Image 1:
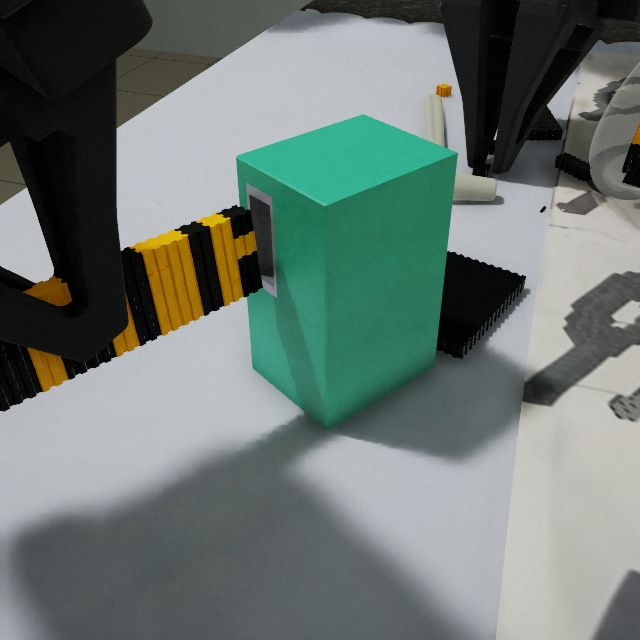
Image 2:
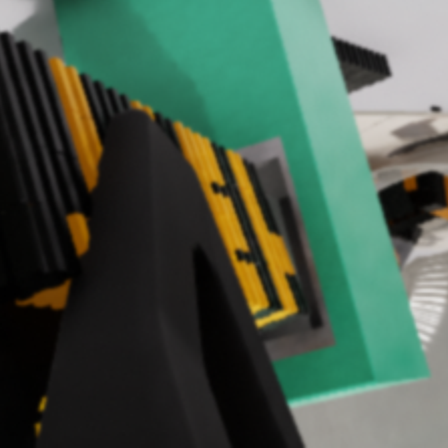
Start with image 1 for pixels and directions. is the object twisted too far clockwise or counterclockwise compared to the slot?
counterclockwise

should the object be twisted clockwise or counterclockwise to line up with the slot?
clockwise

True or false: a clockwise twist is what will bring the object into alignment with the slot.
True

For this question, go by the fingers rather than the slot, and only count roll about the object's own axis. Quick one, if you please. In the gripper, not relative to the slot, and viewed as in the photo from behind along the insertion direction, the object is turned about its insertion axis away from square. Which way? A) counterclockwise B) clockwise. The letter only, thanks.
A
